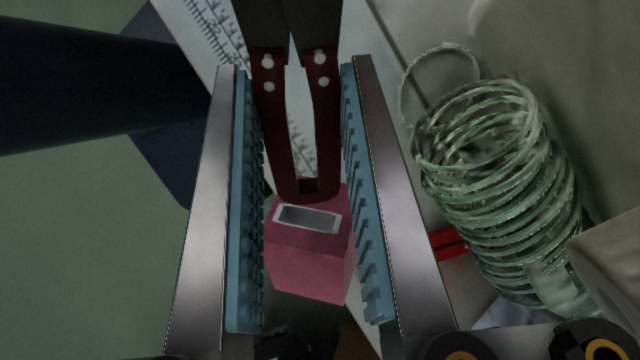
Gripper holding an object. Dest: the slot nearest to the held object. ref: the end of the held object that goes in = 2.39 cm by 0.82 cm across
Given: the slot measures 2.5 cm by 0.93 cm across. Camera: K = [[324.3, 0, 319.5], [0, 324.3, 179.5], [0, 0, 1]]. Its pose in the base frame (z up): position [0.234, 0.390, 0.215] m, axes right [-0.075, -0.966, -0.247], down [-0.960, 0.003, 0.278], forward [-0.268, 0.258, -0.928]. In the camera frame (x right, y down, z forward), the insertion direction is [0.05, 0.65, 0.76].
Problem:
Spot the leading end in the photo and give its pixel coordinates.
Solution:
(309, 196)
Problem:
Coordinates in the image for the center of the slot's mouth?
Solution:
(307, 217)
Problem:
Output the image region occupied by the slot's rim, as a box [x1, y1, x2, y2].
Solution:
[277, 204, 336, 232]
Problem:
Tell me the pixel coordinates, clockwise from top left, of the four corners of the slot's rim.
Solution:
(284, 204), (336, 214), (331, 232), (277, 221)
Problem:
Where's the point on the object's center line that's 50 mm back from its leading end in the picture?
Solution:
(299, 103)
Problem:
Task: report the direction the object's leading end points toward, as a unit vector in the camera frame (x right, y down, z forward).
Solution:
[0.03, 0.57, 0.82]
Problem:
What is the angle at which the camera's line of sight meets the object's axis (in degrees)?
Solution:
31.8°
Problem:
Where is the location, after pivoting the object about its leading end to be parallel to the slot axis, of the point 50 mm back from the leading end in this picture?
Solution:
(297, 91)
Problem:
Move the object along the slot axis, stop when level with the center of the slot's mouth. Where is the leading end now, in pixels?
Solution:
(312, 218)
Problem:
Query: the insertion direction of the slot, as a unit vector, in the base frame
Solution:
[-0.83, 0.15, -0.53]
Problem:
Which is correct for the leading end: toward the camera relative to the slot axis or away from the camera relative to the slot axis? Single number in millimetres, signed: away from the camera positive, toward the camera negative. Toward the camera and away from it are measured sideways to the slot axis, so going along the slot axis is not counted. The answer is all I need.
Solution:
-0.7
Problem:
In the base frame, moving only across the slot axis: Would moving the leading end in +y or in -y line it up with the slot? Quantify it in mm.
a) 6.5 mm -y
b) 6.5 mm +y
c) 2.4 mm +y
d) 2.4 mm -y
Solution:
c
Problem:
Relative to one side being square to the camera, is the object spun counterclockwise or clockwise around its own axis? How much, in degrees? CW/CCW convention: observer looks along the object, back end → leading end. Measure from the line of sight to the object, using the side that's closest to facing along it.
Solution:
Clockwise, 1.0°
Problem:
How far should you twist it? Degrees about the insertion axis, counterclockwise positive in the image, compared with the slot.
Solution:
-20.4
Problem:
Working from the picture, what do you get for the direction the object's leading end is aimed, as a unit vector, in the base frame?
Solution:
[-0.77, 0.18, -0.61]
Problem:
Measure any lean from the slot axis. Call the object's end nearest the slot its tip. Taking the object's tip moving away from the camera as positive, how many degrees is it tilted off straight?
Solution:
6.3°
